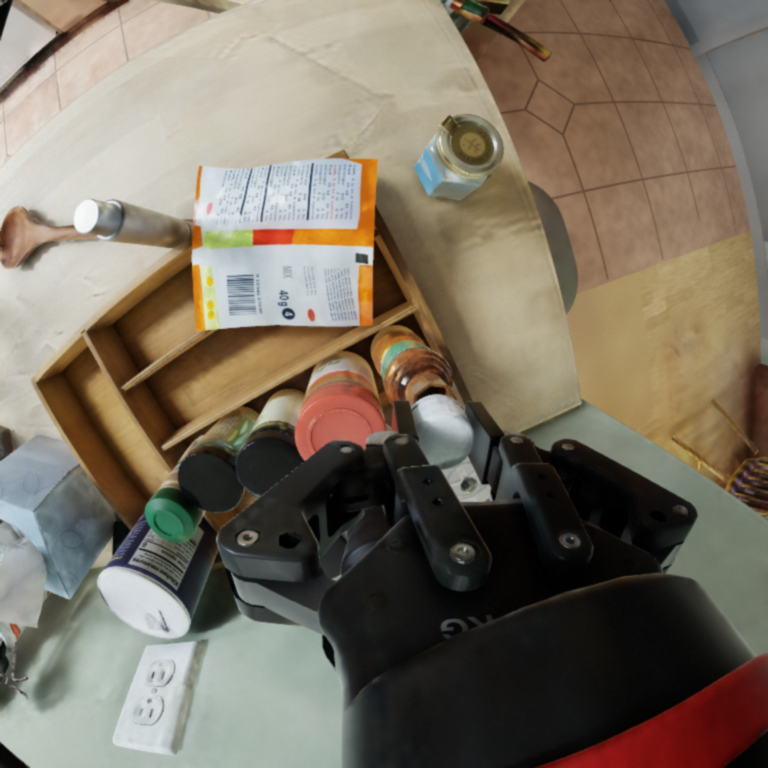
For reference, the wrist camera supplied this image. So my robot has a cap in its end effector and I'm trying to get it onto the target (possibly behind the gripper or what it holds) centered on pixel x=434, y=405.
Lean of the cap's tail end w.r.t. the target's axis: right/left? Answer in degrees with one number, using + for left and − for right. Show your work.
Leading end at [435, 424]
20 mm back along its center line: [443, 442]
If it were straight, that would be at [446, 442]
The difference has a component of 3.0 px left
At about 2.31 px/mm, that's 3.0 / 2.31 = 1.3 mm
Its tail end leans asin(1.3 / 20) = 4° that way, so its leading end points right
Final answer: 4
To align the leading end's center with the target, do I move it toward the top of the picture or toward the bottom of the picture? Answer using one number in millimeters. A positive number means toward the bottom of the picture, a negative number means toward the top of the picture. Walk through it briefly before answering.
Leading end at [435, 424], target at [434, 405]
Gap along the axis ≈ 18.7 mm
Pushed straight on, it lands at [427, 410]
Its miss has a component of 4.9 px toward the bottom of the picture
Scale that way ≈ 1.84 px/mm
Offset = 4.9 / 1.84 = 2.7 mm
Final answer: -2.7
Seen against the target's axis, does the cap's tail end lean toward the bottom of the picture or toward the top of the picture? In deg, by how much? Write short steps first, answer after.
Leading end at [435, 424]
20 mm back along its center line: [443, 442]
If it were straight, that would be at [446, 442]
The difference has a component of 0.1 px toward the bottom of the picture
At about 2.16 px/mm, that's 0.1 / 2.16 = 0.0 mm
Its tail end leans asin(0.0 / 20) = 0° that way
Final answer: 0°
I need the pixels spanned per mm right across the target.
1.9
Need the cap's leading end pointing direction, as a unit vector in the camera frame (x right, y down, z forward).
[-0.04, -0.28, 0.96]
